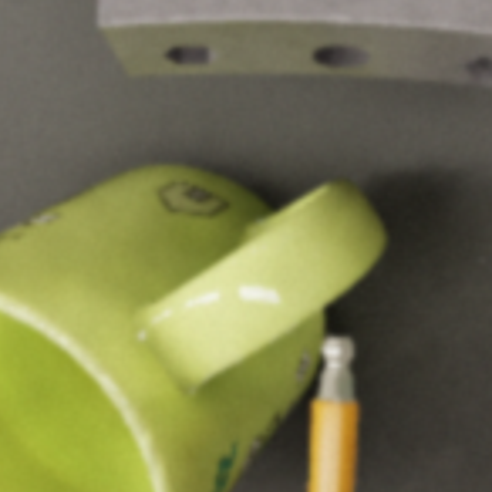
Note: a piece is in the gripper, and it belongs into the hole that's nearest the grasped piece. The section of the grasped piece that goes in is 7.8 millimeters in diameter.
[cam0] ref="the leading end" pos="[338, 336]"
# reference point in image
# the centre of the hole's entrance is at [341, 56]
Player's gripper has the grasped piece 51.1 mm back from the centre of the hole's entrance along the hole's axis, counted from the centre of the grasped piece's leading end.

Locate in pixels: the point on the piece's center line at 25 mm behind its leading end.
[332, 480]
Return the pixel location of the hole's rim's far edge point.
[341, 67]
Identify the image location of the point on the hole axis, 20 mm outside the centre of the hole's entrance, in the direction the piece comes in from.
[341, 160]
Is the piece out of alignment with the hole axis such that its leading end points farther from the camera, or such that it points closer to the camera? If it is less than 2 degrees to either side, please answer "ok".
closer
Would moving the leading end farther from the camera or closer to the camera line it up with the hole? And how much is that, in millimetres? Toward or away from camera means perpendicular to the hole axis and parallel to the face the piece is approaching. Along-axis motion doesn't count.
closer, 1.5 mm
